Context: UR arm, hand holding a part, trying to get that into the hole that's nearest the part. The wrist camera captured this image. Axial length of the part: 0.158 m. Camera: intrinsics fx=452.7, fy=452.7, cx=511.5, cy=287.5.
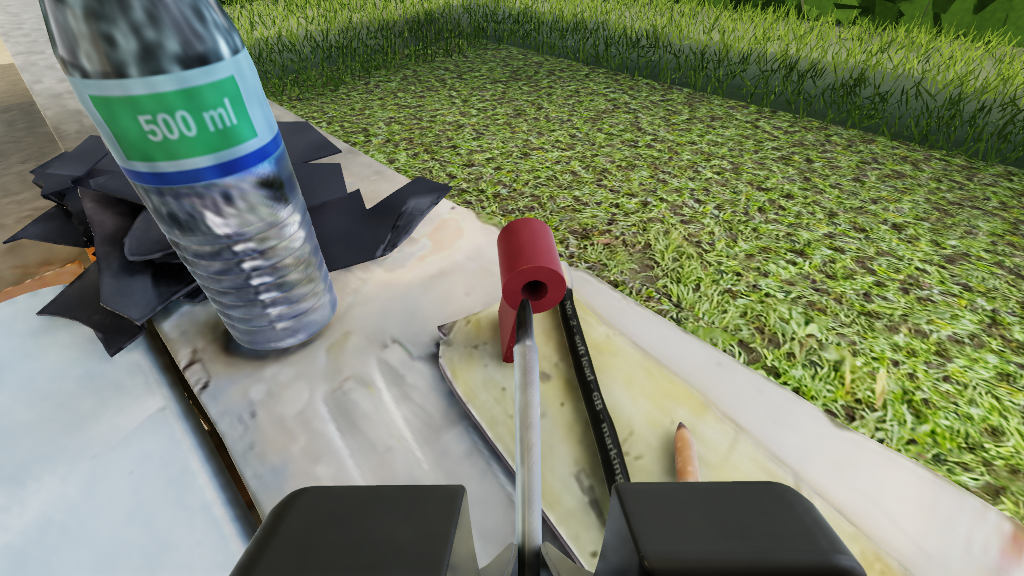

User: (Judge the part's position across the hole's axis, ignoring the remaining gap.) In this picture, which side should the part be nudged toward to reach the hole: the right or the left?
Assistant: It should be nudged toward the right.

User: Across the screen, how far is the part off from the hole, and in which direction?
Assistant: 4.7 mm to the left

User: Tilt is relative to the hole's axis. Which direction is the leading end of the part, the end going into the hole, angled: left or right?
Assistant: right

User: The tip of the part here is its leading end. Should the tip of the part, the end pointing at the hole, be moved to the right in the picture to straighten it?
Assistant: No

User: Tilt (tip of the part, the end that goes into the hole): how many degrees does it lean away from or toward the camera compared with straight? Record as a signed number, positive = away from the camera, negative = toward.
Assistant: -15.1°

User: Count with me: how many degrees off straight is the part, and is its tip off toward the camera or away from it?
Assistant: 15.1 degrees, toward the camera.
